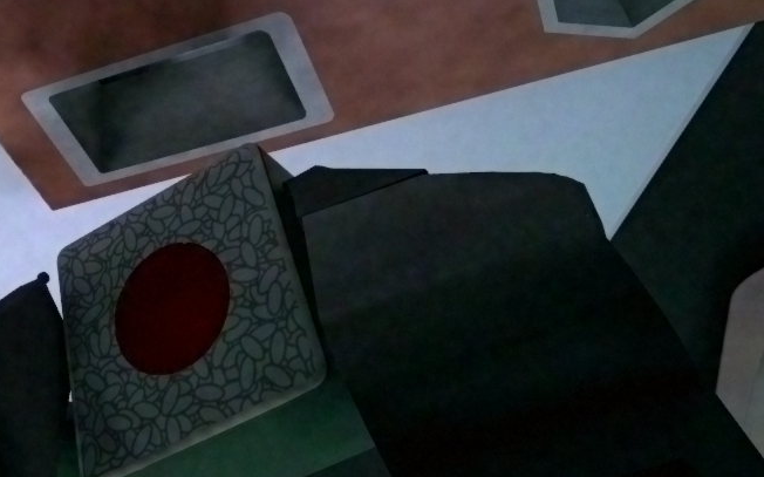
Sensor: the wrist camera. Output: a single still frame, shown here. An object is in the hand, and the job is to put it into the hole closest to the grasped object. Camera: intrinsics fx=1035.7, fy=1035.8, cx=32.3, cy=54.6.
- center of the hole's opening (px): [177, 106]
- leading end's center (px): [185, 222]
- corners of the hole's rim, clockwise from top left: [45, 96], [266, 27], [308, 117], [101, 175]
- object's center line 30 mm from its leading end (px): [235, 407]
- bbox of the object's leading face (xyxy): [52, 134, 320, 296]
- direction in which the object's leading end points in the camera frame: [-0.12, -0.70, 0.70]
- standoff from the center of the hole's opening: 24.1 mm
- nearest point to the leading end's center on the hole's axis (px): [184, 222]
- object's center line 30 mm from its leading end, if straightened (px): [197, 406]
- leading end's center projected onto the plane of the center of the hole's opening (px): [177, 106]
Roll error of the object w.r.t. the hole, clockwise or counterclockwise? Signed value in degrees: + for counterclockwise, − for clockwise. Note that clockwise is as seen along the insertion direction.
+13
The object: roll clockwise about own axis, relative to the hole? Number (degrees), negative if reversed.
-13
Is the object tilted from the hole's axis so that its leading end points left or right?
left
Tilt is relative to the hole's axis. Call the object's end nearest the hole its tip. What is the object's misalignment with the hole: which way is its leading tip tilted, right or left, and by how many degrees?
Left, 9 degrees
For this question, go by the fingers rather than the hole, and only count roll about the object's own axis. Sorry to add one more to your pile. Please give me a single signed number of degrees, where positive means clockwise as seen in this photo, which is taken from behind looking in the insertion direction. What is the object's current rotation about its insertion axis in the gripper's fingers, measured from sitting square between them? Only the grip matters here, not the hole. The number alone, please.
-11
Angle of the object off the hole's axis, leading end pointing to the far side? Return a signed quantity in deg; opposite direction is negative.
-2
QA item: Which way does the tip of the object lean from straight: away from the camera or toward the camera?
The tip leans 2° toward the camera.
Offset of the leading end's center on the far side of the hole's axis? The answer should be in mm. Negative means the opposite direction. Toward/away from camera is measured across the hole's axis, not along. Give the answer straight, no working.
0.0
